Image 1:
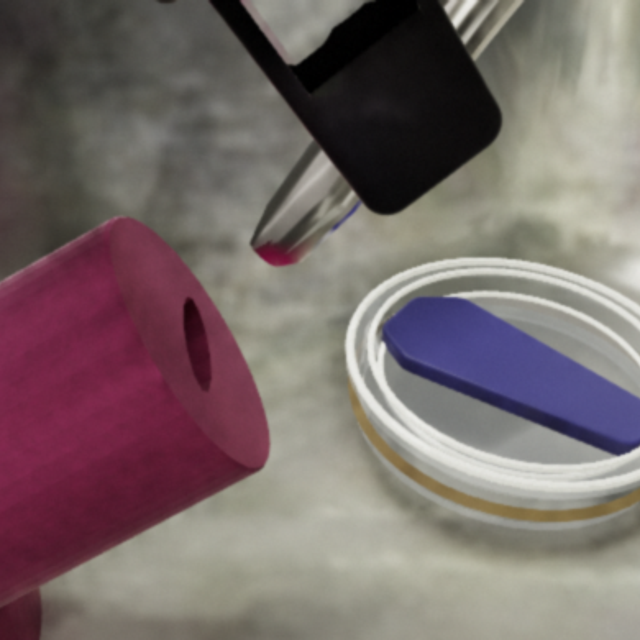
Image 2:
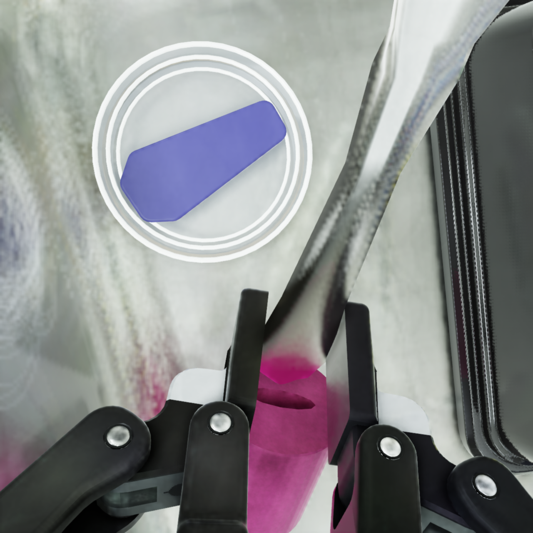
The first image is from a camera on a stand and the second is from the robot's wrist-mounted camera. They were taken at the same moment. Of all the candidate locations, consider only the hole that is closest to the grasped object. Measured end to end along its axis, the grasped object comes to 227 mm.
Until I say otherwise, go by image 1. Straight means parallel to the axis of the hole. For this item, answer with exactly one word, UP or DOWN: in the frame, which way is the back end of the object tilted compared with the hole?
UP
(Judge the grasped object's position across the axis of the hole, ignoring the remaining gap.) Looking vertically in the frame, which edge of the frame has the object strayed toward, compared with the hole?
The top edge
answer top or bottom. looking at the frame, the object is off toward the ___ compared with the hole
top
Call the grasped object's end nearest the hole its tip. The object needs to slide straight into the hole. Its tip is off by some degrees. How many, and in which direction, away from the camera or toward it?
10 degrees, away from the camera.
